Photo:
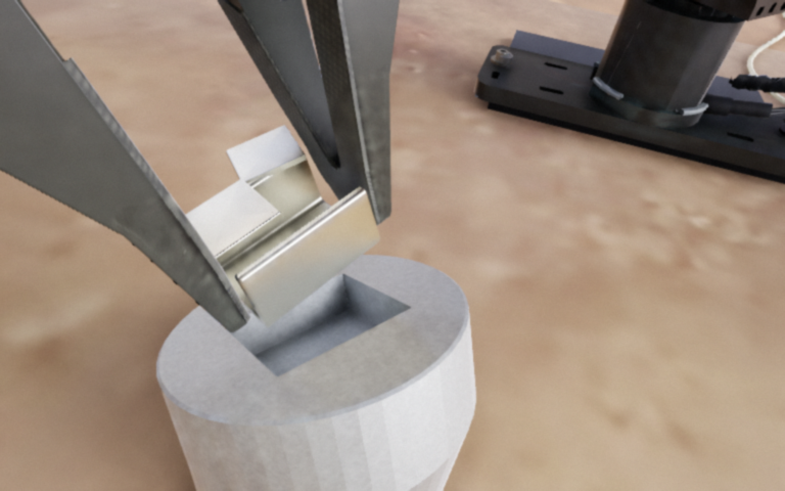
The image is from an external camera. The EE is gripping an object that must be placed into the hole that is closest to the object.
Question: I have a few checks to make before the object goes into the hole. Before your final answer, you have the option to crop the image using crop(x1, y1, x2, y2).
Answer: crop(120, 140, 470, 490)
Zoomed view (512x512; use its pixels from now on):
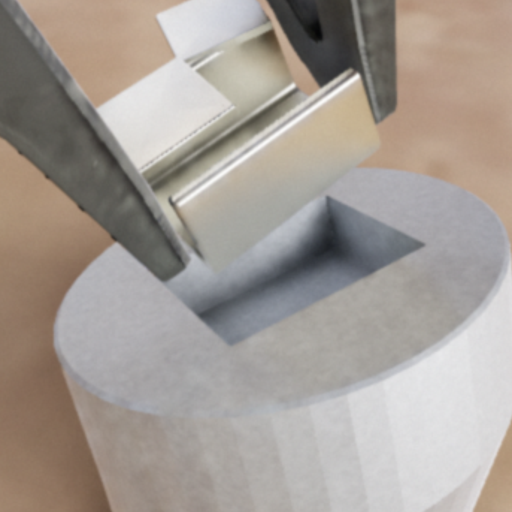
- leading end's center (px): (261, 177)
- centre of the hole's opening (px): (286, 258)
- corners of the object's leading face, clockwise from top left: (144, 201), (296, 93), (382, 153), (219, 281)
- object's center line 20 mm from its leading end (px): (217, 85)
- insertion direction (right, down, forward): [0.13, 0.92, 0.38]
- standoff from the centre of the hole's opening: 17 mm
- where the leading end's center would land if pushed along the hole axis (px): (280, 266)
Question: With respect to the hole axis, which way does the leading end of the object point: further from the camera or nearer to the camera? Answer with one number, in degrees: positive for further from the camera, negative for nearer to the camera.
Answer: 21
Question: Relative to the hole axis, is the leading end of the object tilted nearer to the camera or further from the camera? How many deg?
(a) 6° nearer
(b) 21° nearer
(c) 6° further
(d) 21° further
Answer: d
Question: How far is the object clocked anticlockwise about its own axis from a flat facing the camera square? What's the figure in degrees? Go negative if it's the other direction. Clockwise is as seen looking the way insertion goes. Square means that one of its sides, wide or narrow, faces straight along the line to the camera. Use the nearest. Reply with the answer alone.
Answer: 17
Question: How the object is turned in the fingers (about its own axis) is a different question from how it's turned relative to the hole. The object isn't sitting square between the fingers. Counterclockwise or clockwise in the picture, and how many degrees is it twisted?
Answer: Counterclockwise, 2°
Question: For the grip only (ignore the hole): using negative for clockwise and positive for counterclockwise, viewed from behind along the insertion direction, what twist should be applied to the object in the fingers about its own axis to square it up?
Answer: -2°
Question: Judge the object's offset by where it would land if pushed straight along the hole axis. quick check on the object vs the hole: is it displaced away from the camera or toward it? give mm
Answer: toward the camera, 2 mm
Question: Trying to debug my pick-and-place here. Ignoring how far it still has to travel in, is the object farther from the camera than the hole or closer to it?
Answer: Closer
